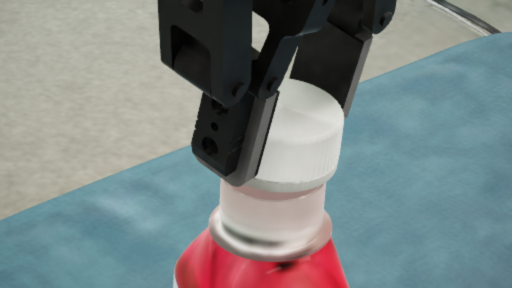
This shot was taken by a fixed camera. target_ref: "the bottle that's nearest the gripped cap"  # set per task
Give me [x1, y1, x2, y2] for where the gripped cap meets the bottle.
[150, 50, 370, 270]
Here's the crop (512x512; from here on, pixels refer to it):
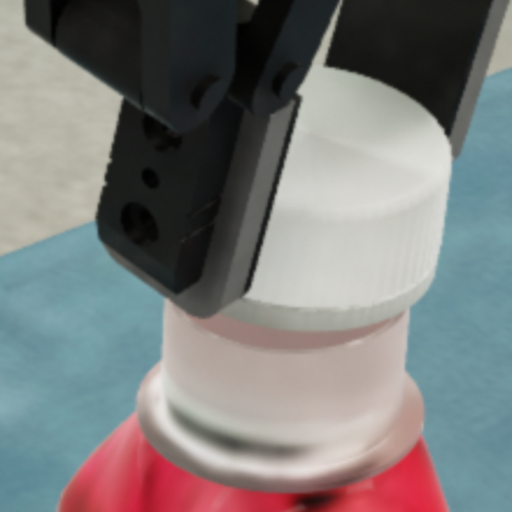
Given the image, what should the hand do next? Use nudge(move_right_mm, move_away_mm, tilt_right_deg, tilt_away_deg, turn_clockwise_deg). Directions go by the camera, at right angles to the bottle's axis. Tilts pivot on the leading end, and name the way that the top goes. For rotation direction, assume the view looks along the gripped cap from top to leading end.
nudge(-0.2, -4.4, -4, 2, 0)
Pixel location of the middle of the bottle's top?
(288, 286)
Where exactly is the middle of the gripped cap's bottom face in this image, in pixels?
(291, 249)
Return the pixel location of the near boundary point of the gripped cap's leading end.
(286, 333)
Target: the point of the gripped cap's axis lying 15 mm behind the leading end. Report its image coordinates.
(302, 160)
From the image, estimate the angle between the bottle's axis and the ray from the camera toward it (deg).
58 deg
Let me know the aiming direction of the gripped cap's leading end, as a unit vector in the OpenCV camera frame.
[-0.10, 0.83, 0.55]
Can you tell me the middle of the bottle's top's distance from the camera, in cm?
49.5 cm
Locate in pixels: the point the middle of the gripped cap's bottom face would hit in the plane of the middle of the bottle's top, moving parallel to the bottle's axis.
(290, 269)
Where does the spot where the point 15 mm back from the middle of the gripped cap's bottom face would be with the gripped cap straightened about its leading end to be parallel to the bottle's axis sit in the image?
(295, 157)
